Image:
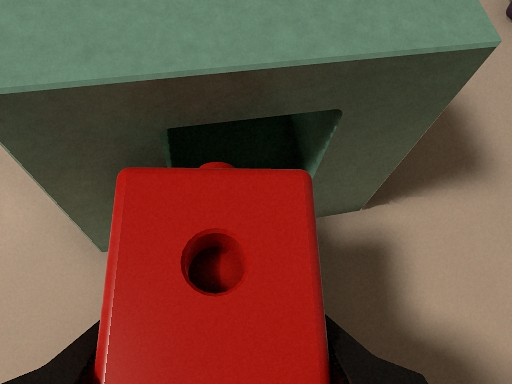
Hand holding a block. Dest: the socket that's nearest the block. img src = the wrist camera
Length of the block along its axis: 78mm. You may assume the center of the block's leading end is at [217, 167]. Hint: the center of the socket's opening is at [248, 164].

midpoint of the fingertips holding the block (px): [216, 300]
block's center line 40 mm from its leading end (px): [215, 359]
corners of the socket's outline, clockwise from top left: [157, 129], [345, 108], [308, 187], [176, 206]
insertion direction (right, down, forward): [-0.19, -0.90, 0.40]
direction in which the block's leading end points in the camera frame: [-0.03, -0.92, 0.40]
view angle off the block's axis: 63°
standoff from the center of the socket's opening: 1 mm
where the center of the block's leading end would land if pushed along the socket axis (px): [216, 163]
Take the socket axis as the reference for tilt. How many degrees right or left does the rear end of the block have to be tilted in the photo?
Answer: 9° right.
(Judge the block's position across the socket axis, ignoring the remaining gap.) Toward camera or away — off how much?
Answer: 4 mm toward the camera.
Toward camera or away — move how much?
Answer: 4 mm away from the camera.
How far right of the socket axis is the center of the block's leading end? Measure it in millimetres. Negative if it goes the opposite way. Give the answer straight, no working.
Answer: -7
